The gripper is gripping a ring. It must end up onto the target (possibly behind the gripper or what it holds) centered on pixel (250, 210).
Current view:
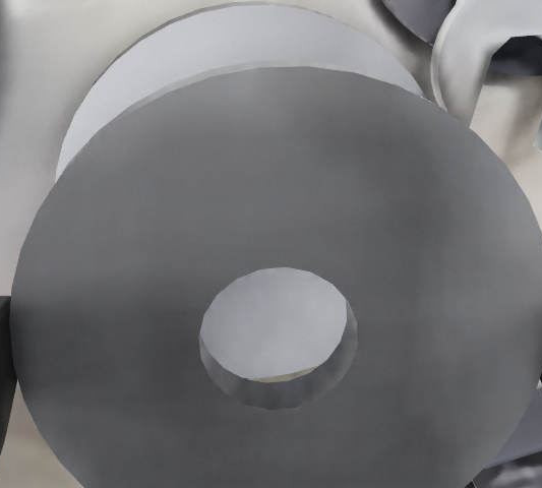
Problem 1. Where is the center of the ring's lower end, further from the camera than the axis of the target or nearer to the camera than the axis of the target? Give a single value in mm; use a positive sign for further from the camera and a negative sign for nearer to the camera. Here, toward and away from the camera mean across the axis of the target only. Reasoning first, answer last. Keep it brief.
Leading end at x=272, y=317, target at x=250, y=210
Gap along the axis ≈ 35.6 mm
Pushed straight on, it lands at x=251, y=228
Its miss has a component of 18.6 px further from the camera
Scale that way ≈ 4.92 px/mm
Offset = 18.6 / 4.92 = 3.8 mm
Answer: 3.8
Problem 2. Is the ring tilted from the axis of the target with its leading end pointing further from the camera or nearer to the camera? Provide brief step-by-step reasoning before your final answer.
Leading end at x=272, y=317
10 mm back along its center line: x=280, y=349
If it were straight, that would be at x=280, y=352
The difference has a component of 3.4 px nearer to the camera
At about 6.43 px/mm, that's 3.4 / 6.43 = 0.5 mm
Its tail end leans asin(0.5 / 10) = 3° that way, so its leading end points further from the camera
Answer: Further
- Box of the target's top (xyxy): [52, 3, 449, 378]
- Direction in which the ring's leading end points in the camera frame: [0.02, -0.34, 0.94]
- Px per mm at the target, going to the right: 5.3
